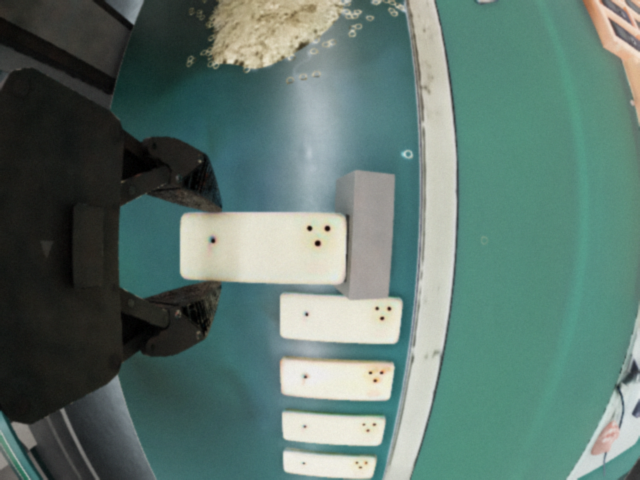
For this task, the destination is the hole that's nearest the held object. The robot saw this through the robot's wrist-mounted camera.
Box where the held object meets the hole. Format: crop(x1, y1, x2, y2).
crop(140, 120, 400, 380)
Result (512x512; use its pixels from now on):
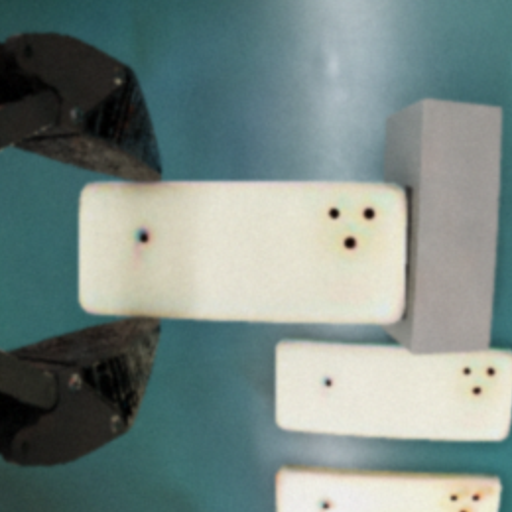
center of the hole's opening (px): (405, 254)
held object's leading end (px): (405, 253)
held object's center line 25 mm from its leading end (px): (334, 252)
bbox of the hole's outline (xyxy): [398, 185, 412, 323]
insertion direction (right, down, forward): [0.97, 0.02, 0.22]
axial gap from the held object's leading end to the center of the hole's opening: 3 mm
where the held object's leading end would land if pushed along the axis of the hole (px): (412, 253)

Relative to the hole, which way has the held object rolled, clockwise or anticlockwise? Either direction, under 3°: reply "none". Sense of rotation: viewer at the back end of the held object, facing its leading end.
anticlockwise

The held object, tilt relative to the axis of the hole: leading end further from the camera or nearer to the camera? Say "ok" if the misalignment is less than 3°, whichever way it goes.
nearer

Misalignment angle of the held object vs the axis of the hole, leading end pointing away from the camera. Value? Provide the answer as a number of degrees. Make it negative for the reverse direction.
-12

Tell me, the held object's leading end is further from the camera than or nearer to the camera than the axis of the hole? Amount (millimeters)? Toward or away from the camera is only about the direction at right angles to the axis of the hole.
Hard to tell from this view: somewhere between 9 mm nearer and 1 mm further. I'd look again from closer, or from another side.

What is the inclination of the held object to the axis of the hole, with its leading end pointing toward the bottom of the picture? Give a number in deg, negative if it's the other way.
0
